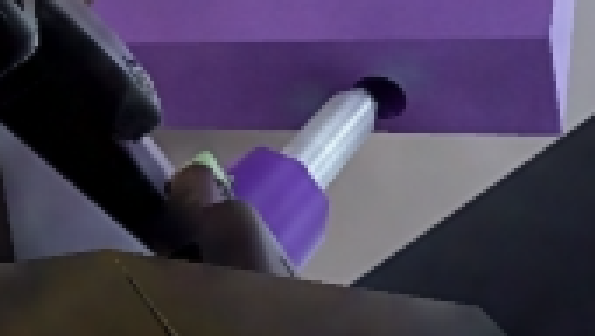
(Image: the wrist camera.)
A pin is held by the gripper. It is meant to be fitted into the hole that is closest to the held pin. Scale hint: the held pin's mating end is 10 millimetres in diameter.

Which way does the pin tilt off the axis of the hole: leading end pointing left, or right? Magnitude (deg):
right, 14°
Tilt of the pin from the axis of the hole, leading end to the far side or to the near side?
far side
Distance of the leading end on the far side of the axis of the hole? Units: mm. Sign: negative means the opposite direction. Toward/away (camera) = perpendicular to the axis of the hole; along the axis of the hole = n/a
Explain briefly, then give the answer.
Leading end at (362, 101), hole at (379, 97)
Gap along the axis ≈ 3.0 mm
Pushed straight in, it lands at (365, 92)
Its miss has a component of 0.7 px to the near side
Scale that way ≈ 3.74 px/mm
Offset = 0.7 / 3.74 = 0.2 mm
Answer: -0.2
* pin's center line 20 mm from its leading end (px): (318, 151)
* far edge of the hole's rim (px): (373, 116)
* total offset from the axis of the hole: 2.9 mm
